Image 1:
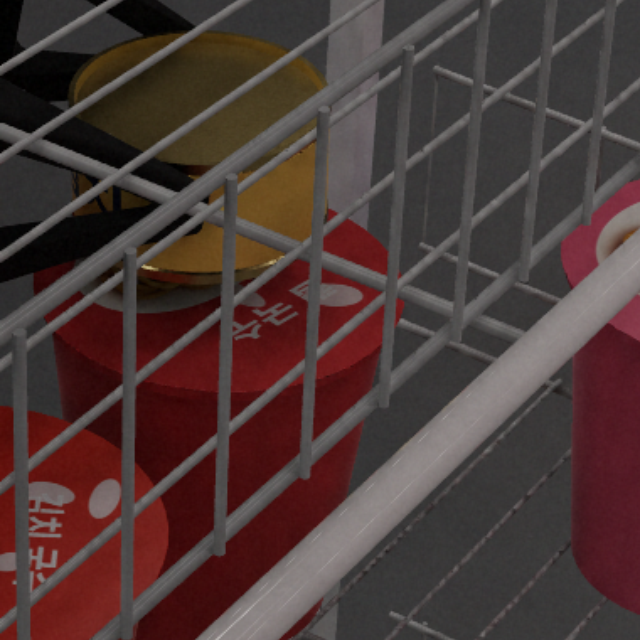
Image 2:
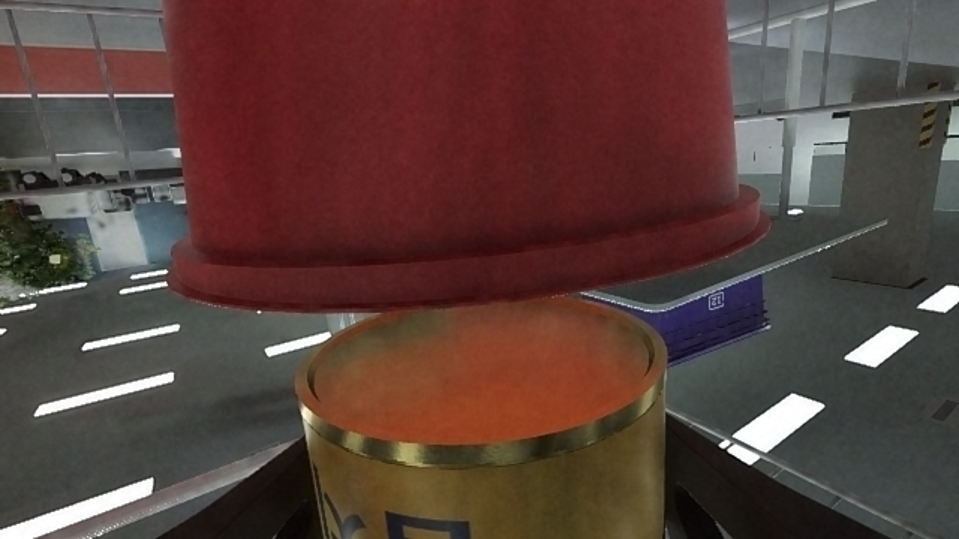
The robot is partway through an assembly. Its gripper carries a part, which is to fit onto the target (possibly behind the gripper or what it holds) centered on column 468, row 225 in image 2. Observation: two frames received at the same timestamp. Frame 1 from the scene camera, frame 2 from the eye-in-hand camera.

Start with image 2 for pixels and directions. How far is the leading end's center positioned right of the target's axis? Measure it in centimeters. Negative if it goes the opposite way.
+0.01
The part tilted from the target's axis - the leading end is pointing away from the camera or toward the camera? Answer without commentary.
Away
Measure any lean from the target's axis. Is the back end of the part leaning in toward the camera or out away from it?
toward
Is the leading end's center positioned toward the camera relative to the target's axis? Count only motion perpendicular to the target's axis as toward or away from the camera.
Yes
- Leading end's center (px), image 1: (200, 211)
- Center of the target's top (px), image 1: (221, 281)
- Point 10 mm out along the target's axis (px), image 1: (222, 253)
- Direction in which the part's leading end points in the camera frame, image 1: [-0.09, 0.81, 0.57]
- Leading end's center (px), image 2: (479, 341)
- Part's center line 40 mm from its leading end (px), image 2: (492, 501)
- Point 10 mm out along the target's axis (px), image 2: (472, 270)
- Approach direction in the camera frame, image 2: [-0.08, -0.97, -0.24]
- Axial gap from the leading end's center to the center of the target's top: 2.41 cm
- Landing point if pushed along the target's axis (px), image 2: (469, 230)
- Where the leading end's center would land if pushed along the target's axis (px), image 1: (198, 279)
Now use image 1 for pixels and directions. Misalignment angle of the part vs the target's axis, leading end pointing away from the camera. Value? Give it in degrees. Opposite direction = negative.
0
